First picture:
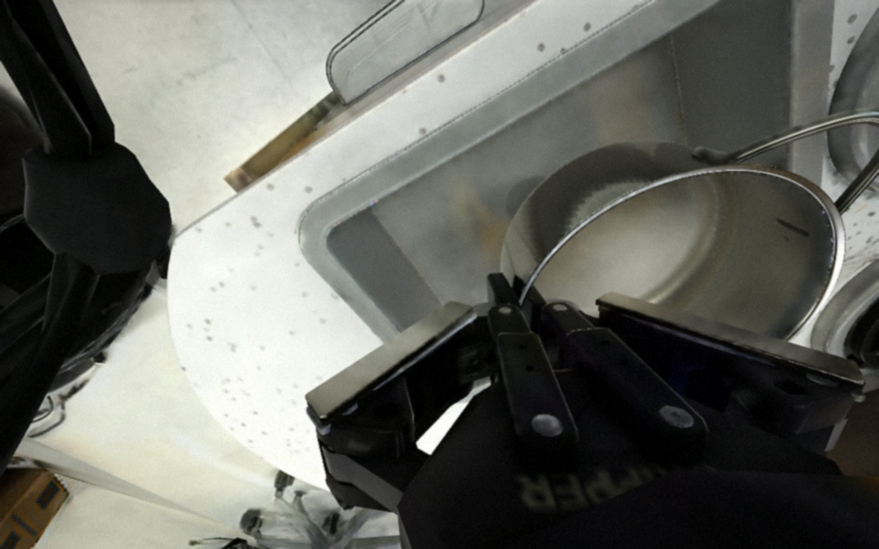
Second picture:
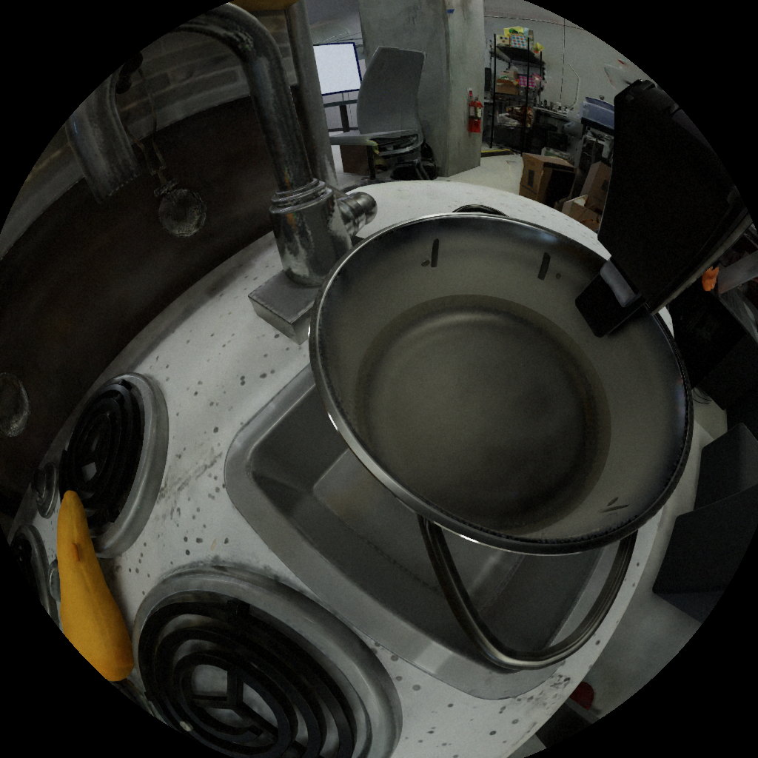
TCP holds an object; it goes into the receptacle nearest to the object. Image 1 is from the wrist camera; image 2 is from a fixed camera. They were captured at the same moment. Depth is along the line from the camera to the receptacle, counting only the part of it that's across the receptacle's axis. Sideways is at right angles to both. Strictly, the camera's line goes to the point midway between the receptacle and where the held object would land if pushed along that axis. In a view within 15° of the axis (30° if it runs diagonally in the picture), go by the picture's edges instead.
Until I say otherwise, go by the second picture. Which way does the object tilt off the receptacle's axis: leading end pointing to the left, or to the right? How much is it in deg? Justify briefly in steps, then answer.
Leading end at (487, 405)
50 mm back along its center line: (524, 332)
If it were straight, that would be at (522, 331)
The difference has a component of 2.0 px to the right
At about 3.07 px/mm, that's 2.0 / 3.07 = 0.7 mm
Its tail end leans asin(0.7 / 50) = 1° that way, so its leading end points to the left
Answer: left, 1°
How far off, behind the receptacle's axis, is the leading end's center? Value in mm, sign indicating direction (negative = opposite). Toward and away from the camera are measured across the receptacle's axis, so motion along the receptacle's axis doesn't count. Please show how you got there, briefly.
The second picture: leading end at (487, 405), receptacle at (512, 385)
The first picture: leading end at (603, 246), receptacle at (567, 252)
Let g be the gap along the axis, d the offset away from the second picture's camera, and s the offset to the right in the second picture
s ≈ -5.9 mm
In the second picture it looks -13.7 mm out along the axis: 0.61 g + 0.79 d + 0.03 s = -13.7
In the first picture it looks 17.5 mm across the axis (right is positive): -0.99 d + 0.12 s = 17.5
Solving: g = 1.7 mm, d = -18.4 mm
Answer: -18.4
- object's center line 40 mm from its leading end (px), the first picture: (639, 289)
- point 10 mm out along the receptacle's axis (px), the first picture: (574, 261)
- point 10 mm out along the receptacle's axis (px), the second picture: (518, 374)
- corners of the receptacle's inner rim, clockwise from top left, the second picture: (238, 463), (472, 242), (646, 334), (518, 679)
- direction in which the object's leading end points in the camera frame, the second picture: [0.07, 0.54, 0.84]
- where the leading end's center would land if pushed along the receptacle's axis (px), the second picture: (486, 407)
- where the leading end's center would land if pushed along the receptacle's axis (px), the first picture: (602, 244)
